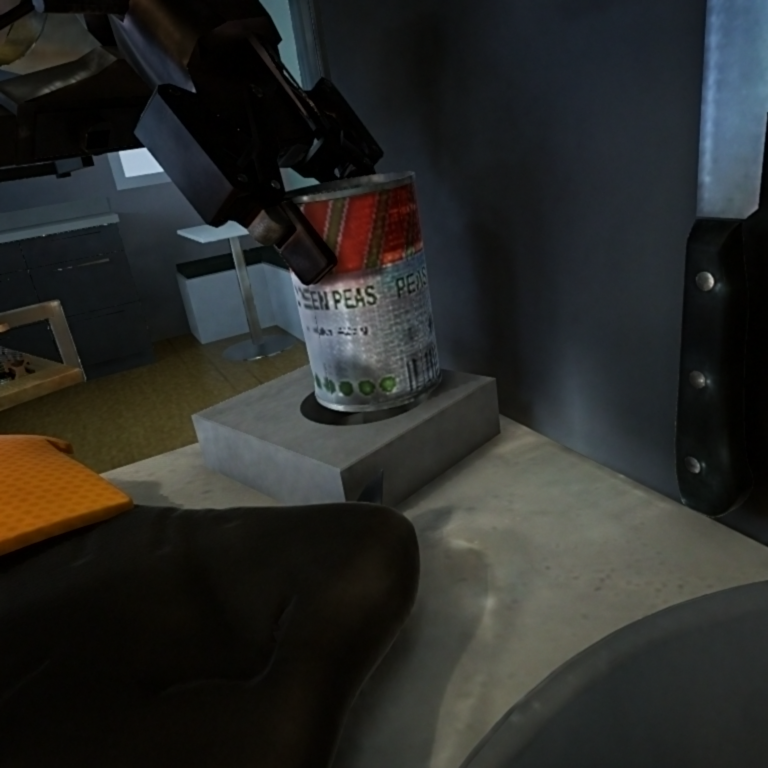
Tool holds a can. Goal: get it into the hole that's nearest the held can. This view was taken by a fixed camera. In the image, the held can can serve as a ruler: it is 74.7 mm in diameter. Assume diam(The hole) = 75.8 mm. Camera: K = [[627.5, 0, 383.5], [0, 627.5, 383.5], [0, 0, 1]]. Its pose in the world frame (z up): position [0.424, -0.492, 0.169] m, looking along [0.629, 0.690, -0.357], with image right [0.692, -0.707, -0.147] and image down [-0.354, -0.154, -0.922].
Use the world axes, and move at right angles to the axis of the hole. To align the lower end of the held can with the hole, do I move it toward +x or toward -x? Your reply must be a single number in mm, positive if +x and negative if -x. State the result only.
-12.4
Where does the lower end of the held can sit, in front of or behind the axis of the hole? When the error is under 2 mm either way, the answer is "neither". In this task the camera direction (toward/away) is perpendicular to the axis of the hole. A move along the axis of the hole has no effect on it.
Behind
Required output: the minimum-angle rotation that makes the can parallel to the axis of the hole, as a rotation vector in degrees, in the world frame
[0, 1, 0]
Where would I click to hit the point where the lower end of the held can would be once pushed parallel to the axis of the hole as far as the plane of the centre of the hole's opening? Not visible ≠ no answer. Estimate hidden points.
(379, 388)
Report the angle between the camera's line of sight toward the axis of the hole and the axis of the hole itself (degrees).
68
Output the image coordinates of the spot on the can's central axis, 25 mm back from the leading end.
(371, 343)
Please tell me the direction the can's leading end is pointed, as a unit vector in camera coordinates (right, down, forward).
[0.16, 0.91, 0.38]
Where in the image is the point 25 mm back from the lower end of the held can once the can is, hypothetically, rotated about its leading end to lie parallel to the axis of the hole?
(372, 343)
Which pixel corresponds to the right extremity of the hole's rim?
(430, 385)
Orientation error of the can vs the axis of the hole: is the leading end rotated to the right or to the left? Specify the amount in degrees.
1° right
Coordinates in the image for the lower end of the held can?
(378, 383)
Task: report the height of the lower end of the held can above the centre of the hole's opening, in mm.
3.1
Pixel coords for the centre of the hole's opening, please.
(365, 396)
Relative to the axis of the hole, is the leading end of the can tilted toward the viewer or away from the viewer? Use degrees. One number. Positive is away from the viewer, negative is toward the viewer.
1
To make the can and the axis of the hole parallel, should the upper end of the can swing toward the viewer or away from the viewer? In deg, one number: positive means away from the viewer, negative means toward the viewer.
1
